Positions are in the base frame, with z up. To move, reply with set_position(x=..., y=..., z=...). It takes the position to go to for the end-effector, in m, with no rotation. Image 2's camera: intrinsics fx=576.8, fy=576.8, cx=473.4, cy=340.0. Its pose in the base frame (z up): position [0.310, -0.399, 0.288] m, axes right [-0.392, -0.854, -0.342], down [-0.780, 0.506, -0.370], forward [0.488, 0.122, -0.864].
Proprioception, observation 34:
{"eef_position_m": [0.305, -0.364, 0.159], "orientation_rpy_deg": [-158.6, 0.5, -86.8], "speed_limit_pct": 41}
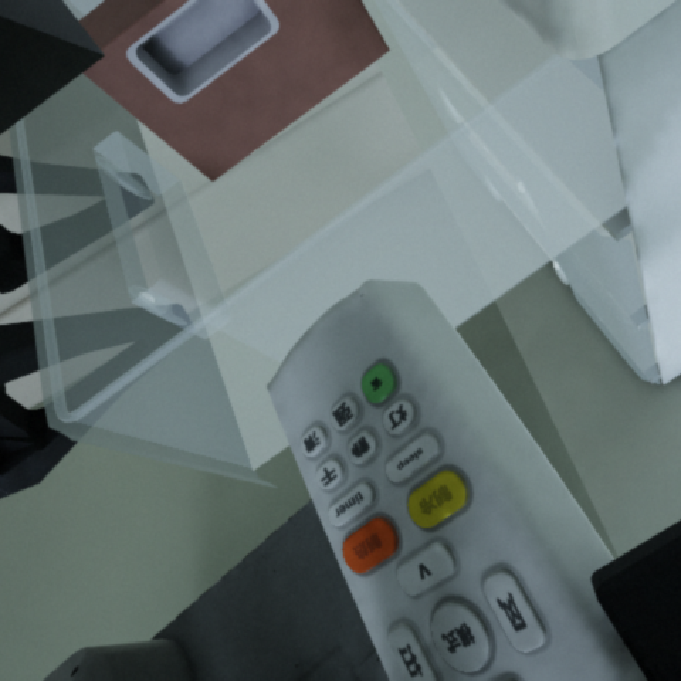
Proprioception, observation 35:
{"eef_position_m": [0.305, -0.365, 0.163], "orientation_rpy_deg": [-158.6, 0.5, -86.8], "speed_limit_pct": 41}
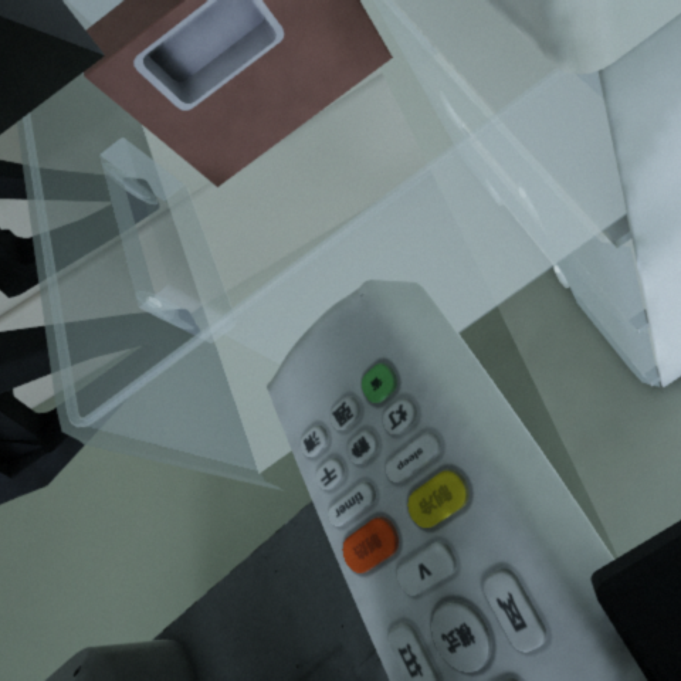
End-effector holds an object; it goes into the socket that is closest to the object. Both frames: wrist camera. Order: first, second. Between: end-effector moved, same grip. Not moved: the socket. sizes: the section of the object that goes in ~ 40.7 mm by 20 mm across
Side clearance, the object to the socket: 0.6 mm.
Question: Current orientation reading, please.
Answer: [-158.6, 0.5, -86.8]
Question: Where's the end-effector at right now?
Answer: [0.305, -0.365, 0.163]
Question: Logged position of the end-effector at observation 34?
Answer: [0.305, -0.364, 0.159]
